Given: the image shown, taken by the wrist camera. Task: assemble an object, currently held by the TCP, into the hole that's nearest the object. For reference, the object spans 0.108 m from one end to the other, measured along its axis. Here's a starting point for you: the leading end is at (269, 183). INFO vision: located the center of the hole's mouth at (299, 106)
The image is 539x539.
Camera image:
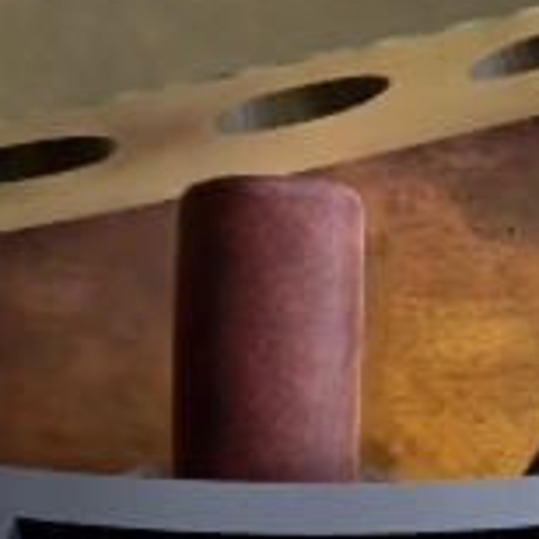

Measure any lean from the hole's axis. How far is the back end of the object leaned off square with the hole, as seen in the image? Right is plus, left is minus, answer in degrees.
-14°

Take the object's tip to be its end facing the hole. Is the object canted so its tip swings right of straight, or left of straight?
Right

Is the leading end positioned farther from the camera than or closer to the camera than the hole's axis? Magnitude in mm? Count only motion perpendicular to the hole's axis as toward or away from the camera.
Hard to tell from this view: probably between 14.0 mm closer and 1.0 mm closer. I'd look again from closer, or from another side.

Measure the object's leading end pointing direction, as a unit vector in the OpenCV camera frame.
[0.02, -0.95, 0.31]

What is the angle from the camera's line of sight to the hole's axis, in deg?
78°

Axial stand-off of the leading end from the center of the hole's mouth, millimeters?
13.9 mm

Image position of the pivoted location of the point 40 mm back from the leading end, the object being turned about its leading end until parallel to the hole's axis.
(321, 409)

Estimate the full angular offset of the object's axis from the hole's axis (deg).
14°
